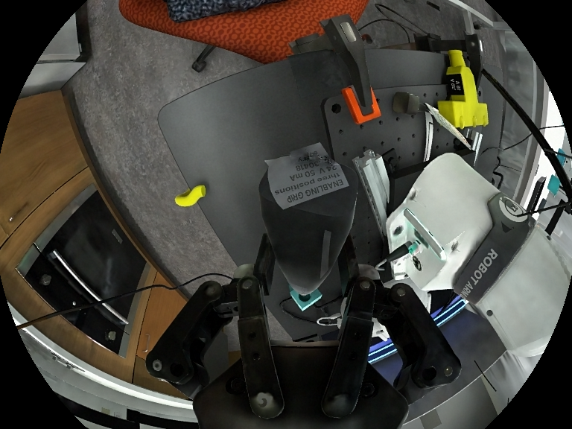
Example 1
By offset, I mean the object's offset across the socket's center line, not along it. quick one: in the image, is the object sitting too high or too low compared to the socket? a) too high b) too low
a
